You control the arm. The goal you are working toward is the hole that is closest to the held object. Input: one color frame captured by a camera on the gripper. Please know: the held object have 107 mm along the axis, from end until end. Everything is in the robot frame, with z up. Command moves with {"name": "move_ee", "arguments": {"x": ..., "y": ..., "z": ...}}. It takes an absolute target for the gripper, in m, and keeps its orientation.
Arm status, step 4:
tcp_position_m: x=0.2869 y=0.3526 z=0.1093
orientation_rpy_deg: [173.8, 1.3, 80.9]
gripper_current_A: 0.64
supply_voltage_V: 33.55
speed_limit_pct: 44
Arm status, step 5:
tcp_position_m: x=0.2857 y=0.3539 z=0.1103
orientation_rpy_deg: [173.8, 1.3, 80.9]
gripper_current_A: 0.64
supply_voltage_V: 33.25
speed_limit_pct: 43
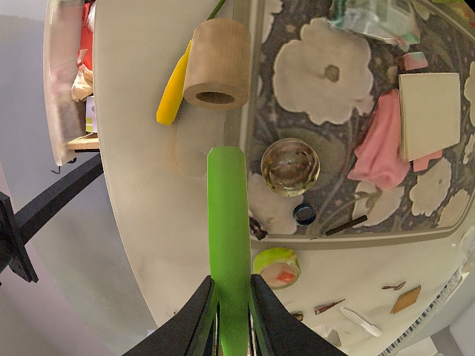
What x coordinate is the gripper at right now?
0.2857
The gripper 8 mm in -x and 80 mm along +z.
{"name": "move_ee", "arguments": {"x": 0.2777, "y": 0.3539, "z": 0.1903}}
